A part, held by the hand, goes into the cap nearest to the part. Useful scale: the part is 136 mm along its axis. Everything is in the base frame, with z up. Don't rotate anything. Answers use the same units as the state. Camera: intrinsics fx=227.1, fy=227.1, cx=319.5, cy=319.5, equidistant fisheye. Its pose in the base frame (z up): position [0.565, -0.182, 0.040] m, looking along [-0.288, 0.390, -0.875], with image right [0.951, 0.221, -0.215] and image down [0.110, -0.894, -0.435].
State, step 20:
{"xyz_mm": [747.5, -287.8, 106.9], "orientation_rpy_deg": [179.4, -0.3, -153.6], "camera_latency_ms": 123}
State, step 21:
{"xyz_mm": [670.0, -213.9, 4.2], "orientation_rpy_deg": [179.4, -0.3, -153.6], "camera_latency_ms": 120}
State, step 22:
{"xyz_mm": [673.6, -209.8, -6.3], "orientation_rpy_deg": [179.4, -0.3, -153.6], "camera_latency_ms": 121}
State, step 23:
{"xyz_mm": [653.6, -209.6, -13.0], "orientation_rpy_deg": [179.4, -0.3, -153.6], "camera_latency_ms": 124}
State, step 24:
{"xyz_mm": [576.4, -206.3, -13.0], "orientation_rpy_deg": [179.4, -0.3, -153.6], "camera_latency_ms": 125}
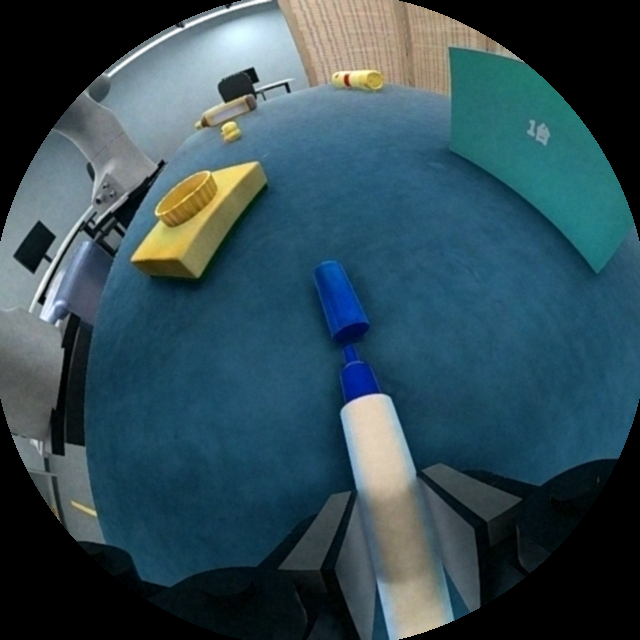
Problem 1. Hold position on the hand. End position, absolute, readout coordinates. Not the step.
[576.4, -206.3, -13.0]
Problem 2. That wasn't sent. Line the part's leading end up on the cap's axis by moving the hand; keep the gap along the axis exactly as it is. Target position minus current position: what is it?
[2.6, 1.4, -2.4]
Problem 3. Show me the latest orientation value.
[179.4, -0.3, -153.6]
